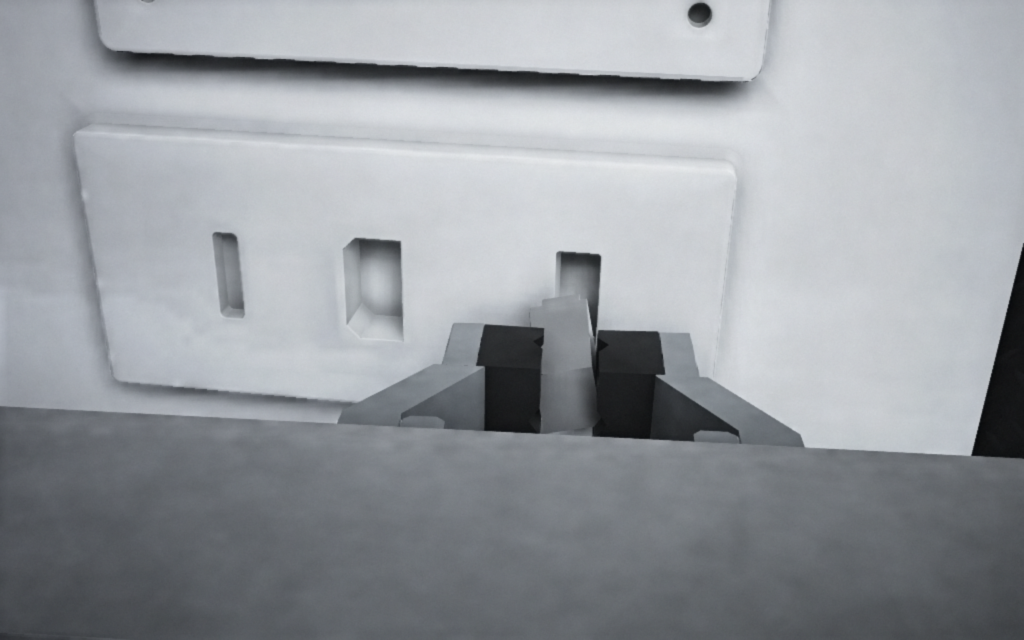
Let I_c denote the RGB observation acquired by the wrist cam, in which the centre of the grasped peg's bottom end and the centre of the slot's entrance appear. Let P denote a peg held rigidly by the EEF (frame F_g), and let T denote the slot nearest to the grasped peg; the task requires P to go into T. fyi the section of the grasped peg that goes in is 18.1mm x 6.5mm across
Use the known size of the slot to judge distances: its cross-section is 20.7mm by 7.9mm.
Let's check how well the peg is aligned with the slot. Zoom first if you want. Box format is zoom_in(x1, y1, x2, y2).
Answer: zoom_in(410, 230, 700, 520)
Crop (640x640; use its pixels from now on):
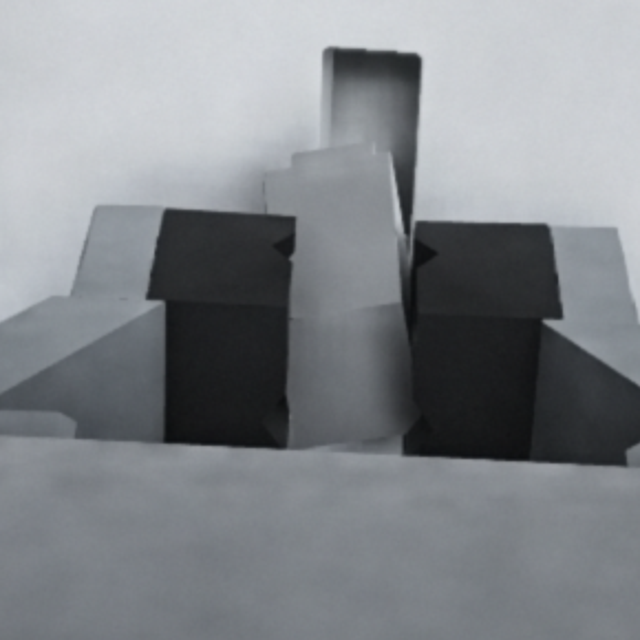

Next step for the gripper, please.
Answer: Tilt the peg's rear end 3° to the left and 9° further from the camera, pivoting on its leading end. Turn it 13° clockwise, as seen from its rear end. Move the peg 0.44 cm nearer to the camera. Then slide it straight in.

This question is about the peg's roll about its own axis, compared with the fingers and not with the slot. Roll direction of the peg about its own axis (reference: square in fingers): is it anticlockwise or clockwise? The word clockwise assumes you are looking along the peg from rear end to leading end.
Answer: anticlockwise

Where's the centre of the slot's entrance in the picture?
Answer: (366, 169)

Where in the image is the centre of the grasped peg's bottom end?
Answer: (351, 256)

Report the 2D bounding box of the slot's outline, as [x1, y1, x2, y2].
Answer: [313, 47, 422, 287]

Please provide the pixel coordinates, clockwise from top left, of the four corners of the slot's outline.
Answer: (322, 47), (422, 54), (408, 287), (313, 279)

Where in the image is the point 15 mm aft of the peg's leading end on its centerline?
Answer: (350, 322)

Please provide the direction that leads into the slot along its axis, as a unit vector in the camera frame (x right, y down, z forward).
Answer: [0.14, -0.42, 0.90]

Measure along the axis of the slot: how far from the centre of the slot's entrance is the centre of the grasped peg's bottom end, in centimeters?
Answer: 0.69 cm

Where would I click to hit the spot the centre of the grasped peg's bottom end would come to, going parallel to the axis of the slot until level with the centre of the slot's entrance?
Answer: (359, 218)
